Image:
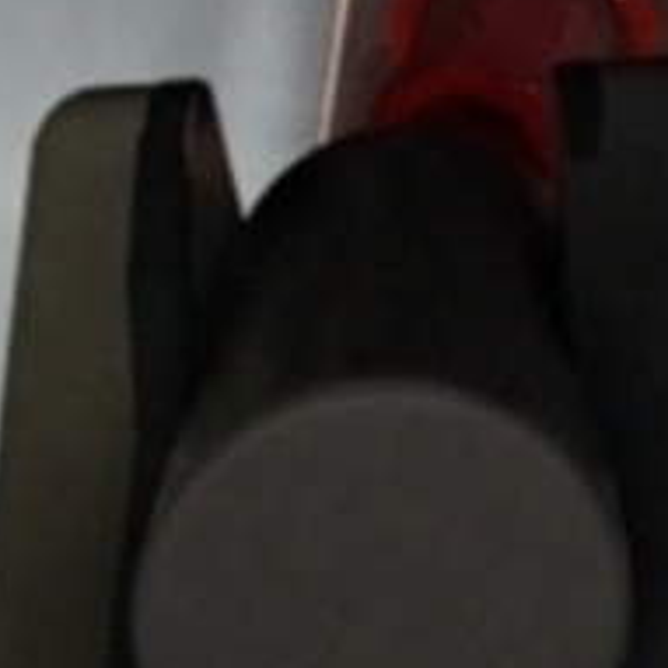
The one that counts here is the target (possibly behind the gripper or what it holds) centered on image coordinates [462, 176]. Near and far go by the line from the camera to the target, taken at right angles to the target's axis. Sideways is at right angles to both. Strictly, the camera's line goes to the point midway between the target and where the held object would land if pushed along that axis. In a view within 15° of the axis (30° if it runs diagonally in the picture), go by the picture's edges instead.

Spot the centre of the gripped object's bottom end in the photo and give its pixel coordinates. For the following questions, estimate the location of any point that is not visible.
x=405, y=295
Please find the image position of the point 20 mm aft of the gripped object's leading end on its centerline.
x=394, y=456
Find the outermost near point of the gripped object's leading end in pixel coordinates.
x=478, y=136
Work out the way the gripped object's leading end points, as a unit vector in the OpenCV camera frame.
[-0.10, -0.12, 0.99]
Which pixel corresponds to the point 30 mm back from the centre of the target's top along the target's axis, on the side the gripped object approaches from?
x=374, y=365
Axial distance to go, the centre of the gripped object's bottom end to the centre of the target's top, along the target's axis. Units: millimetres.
21 mm
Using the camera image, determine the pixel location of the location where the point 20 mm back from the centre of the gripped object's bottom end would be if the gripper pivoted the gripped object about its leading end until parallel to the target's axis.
x=329, y=458
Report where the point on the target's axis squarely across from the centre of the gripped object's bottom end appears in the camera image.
x=406, y=296
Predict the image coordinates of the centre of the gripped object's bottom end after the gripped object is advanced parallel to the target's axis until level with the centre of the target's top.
x=461, y=175
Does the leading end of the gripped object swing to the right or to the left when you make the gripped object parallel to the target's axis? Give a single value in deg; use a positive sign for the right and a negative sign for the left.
+7
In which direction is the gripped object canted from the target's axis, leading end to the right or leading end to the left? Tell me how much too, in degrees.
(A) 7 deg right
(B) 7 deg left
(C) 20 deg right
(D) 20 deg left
B
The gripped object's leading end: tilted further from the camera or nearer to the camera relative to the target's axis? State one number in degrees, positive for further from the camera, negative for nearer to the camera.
+3
